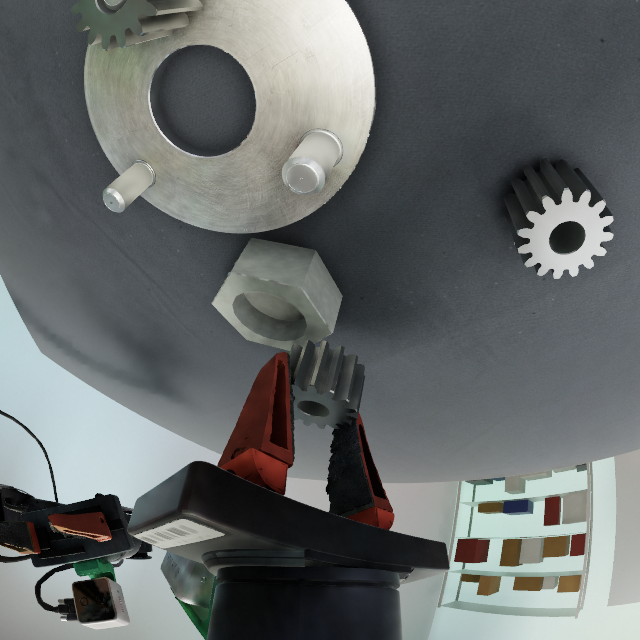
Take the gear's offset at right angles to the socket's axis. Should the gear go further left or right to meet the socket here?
left

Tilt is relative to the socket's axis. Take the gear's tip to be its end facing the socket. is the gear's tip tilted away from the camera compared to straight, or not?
yes
